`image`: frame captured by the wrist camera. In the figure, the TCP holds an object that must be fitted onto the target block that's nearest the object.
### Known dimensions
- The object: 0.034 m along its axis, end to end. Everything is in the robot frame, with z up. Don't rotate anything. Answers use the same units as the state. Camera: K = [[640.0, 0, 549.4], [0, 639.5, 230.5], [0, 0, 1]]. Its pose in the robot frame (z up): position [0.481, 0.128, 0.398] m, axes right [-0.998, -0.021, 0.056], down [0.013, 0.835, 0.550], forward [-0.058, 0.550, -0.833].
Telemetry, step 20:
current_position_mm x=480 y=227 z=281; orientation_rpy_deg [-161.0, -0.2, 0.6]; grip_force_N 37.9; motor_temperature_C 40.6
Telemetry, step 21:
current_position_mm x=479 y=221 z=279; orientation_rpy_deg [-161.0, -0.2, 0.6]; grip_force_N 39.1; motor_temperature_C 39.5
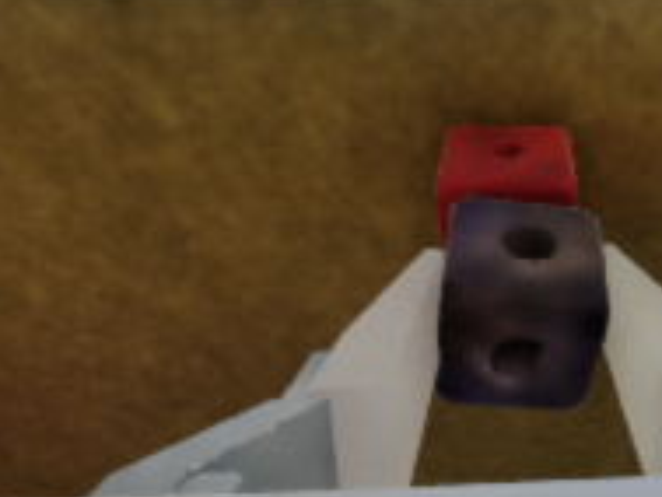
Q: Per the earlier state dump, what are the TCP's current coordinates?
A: x=479 y=221 z=279

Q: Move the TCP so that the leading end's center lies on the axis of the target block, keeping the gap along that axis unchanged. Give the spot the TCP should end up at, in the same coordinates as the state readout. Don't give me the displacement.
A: x=481 y=217 z=279

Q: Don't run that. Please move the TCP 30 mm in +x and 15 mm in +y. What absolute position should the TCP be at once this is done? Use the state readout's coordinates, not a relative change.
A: x=509 y=236 z=279
